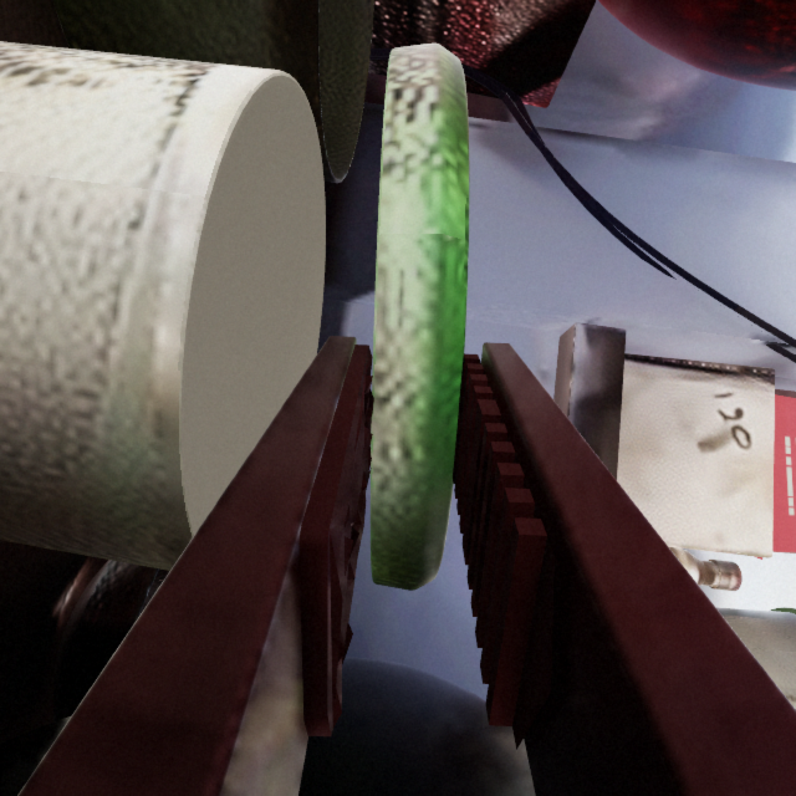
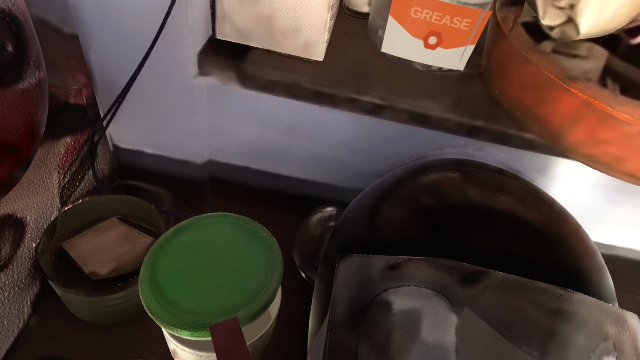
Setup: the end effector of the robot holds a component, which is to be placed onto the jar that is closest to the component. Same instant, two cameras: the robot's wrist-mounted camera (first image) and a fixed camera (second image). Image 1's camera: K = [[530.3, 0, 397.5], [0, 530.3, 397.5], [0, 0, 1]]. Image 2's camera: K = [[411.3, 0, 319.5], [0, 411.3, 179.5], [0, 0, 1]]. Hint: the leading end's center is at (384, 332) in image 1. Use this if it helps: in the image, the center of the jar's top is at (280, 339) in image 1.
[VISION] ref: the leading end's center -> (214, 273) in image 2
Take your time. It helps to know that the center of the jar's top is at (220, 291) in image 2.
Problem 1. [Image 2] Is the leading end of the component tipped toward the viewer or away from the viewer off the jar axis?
toward

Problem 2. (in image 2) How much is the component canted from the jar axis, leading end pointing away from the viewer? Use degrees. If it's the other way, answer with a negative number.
-2

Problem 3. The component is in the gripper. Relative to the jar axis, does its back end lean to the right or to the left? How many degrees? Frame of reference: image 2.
6° left

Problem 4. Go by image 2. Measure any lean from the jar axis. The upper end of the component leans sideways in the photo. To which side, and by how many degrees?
Left, 6°

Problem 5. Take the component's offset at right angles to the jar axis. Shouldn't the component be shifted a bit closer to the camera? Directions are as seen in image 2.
Yes

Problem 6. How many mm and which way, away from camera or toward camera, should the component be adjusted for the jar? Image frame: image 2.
5.3 mm toward the camera.
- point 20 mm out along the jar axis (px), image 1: (361, 350)
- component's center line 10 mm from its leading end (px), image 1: (424, 333)
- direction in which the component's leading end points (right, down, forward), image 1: [-1.00, -0.04, 0.00]
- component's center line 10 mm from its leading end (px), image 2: (212, 267)
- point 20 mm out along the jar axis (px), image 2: (220, 280)
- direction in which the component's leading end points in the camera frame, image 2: [-0.05, 0.69, 0.72]
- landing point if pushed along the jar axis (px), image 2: (214, 287)
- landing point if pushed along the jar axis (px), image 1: (287, 318)
